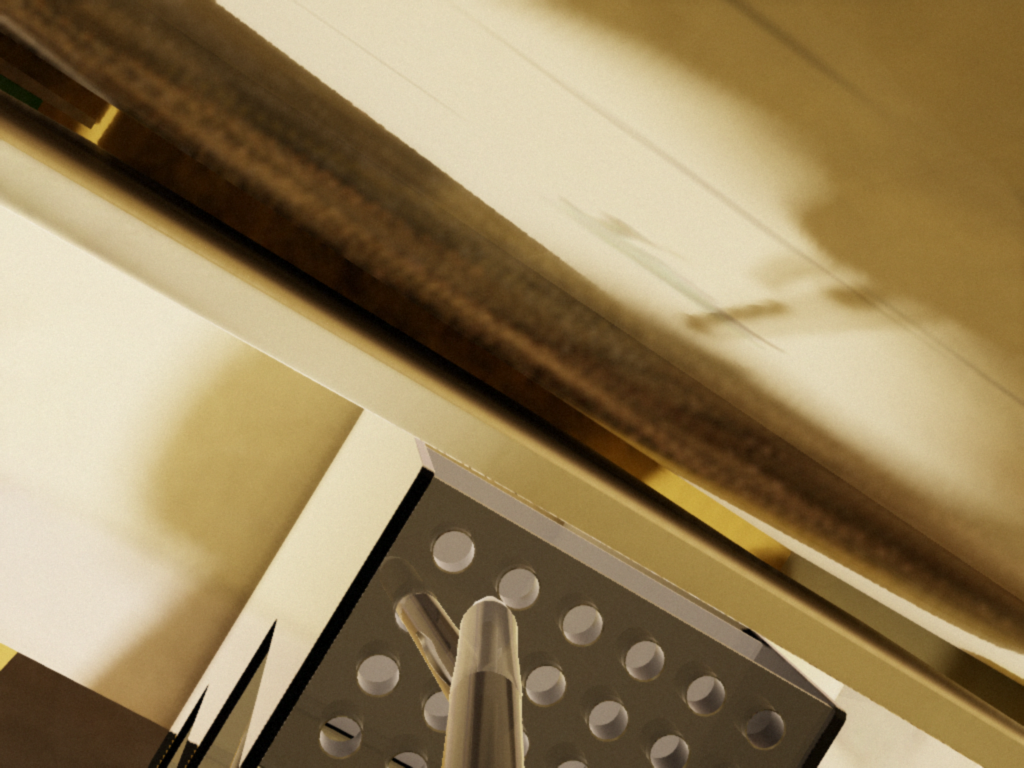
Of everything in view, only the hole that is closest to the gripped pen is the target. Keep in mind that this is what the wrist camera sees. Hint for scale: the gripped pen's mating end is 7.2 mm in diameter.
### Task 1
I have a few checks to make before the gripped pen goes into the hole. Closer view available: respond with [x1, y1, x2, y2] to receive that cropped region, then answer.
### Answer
[320, 440, 550, 670]
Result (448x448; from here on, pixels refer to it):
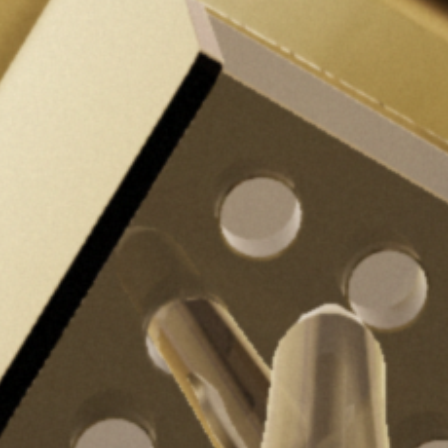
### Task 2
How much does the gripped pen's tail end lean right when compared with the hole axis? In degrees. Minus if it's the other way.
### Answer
-8
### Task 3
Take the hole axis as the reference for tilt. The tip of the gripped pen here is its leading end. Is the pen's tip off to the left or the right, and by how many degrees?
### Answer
The right, 8°
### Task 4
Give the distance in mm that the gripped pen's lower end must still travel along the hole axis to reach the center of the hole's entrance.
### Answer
Can't tell exactly when looking along the axis: about 63 to 93 mm. A side view would help.
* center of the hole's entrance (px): (260, 217)
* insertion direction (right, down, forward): [-0.15, -0.09, 0.99]
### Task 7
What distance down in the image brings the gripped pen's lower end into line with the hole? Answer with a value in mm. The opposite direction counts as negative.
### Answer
6.7
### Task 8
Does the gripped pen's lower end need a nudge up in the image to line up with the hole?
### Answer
no
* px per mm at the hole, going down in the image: 7.3
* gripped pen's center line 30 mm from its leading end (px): (326, 413)
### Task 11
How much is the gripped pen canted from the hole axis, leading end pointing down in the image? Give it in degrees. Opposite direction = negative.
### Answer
1
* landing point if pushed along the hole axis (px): (264, 168)
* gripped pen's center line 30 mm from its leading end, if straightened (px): (373, 417)
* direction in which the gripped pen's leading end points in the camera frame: [-0.01, -0.07, 1.00]
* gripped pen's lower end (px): (330, 319)
